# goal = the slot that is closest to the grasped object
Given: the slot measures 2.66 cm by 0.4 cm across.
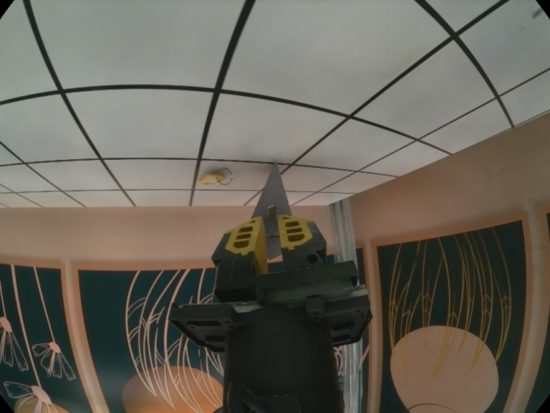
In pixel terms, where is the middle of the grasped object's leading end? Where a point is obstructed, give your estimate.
[271, 234]

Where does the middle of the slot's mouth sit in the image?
[271, 234]

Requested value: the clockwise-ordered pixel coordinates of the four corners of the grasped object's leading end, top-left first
[260, 235], [282, 231], [282, 233], [261, 237]

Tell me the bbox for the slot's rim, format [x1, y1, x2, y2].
[257, 231, 285, 237]

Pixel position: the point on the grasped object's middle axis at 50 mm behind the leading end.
[271, 207]

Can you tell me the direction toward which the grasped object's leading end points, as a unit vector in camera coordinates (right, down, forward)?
[-0.01, 0.51, 0.86]

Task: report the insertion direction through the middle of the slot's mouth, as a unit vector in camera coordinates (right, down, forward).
[-0.03, 0.21, 0.98]

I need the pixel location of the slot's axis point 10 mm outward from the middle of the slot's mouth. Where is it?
[271, 233]

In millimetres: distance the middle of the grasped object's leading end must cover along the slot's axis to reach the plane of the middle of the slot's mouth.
Unclear when looking along the axis: probably 0 to 18 mm. A side view would help.

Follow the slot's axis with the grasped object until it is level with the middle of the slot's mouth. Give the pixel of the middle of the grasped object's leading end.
[271, 235]

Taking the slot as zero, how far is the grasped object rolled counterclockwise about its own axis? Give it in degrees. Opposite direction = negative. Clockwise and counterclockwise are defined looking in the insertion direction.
14

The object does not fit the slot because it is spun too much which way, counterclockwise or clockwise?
counterclockwise

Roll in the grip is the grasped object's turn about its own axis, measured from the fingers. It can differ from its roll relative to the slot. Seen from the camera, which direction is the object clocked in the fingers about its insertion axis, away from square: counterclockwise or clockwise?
counterclockwise

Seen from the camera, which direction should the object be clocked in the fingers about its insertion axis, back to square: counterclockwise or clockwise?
clockwise

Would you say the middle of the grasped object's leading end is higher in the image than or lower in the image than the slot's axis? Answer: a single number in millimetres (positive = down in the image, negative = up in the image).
0

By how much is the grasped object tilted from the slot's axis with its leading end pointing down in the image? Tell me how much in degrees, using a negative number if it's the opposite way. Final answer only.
19

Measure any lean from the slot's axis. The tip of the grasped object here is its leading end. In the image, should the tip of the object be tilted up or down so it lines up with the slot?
up
